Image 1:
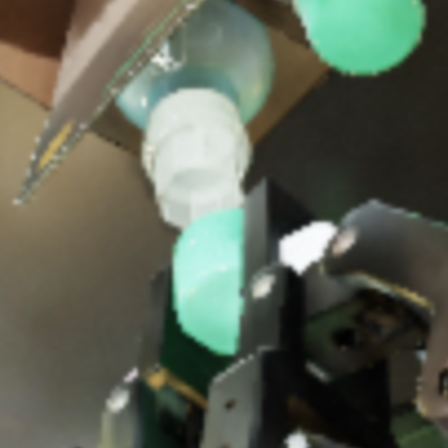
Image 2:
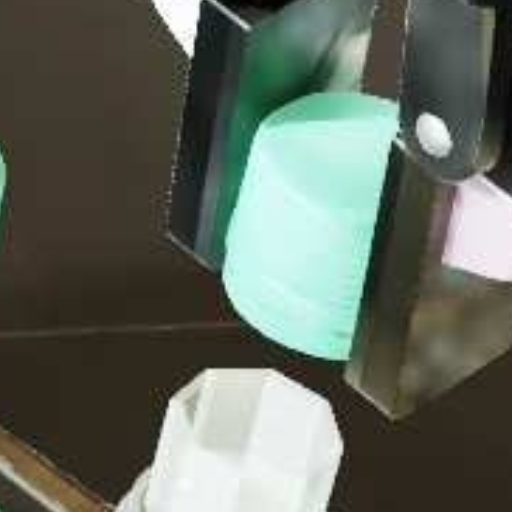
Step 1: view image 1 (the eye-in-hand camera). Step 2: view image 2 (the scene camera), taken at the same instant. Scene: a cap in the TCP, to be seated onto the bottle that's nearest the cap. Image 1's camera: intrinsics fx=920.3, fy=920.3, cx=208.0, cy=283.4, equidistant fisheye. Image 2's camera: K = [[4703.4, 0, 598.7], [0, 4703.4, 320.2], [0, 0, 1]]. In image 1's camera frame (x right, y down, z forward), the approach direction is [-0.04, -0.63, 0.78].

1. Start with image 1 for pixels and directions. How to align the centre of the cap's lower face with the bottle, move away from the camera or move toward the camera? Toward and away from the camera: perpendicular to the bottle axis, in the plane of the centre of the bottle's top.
toward
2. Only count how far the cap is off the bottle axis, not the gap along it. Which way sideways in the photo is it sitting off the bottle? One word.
right
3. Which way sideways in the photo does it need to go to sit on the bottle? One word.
left
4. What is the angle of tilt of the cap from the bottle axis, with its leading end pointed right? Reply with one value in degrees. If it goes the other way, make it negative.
-1
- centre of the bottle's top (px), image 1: [199, 197]
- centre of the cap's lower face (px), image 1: [230, 254]
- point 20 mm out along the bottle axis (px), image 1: [202, 249]
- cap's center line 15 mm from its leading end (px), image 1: [236, 297]
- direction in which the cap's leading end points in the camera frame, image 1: [-0.05, -0.62, 0.78]
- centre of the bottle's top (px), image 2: [256, 423]
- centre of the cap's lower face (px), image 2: [329, 291]
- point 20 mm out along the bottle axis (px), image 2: [292, 288]
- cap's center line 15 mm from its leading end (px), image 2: [356, 187]
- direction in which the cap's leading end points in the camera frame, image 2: [-0.23, 0.77, 0.59]
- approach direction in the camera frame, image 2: [-0.24, 0.76, 0.60]
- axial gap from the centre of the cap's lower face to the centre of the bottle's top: 15.6 mm
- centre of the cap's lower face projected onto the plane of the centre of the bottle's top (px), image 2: [301, 395]
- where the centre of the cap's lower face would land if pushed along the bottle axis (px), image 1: [226, 214]
